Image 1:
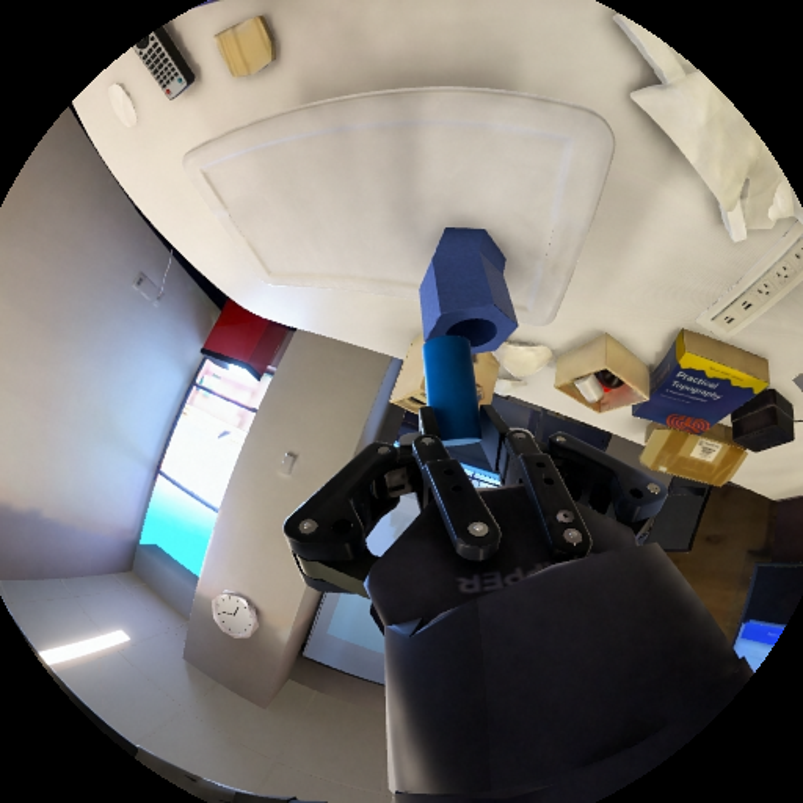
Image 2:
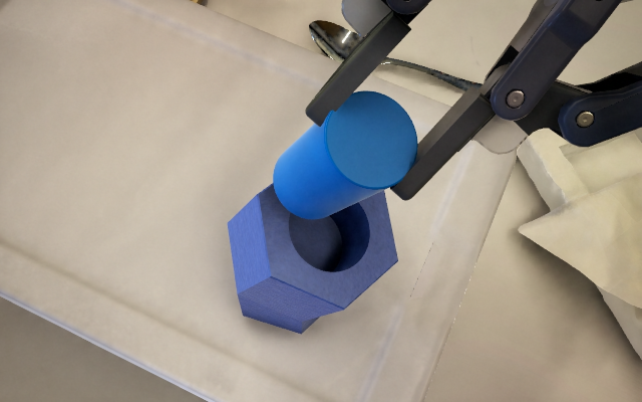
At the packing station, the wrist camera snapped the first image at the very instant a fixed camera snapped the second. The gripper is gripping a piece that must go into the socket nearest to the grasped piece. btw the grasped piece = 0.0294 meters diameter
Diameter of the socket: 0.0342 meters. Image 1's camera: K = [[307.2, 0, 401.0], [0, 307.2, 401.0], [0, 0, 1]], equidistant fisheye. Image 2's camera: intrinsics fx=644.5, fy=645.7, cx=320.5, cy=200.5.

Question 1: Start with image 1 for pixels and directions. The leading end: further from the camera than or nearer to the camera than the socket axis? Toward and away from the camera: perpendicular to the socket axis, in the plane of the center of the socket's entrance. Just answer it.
nearer

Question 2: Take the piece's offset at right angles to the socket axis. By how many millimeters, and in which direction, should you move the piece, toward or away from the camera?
8.9 mm away from the camera

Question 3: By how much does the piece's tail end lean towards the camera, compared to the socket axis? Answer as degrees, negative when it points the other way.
-6

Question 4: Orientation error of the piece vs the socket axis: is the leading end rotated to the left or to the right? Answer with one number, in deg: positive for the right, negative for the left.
1

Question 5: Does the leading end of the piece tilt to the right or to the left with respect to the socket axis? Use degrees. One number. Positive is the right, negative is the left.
1

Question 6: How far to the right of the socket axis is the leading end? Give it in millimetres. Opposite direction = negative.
-17.0

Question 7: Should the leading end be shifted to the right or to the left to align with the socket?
right
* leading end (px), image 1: (446,345)
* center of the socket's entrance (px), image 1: (471,334)
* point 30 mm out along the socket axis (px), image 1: (478,375)
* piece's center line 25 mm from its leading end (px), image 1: (450,384)
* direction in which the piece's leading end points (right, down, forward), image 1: [-0.05, -0.96, 0.26]
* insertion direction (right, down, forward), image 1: [-0.04, -0.93, 0.37]
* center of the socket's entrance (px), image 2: (330,228)
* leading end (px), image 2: (310,180)
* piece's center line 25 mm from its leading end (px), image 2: (333,165)
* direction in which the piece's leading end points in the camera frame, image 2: [-0.32, 0.17, 0.93]
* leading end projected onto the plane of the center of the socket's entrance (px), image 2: (300,189)
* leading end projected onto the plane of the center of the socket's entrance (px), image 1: (444,330)

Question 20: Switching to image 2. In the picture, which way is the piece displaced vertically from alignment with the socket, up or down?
Up

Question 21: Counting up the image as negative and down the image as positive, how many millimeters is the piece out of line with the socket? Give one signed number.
-14.5 mm
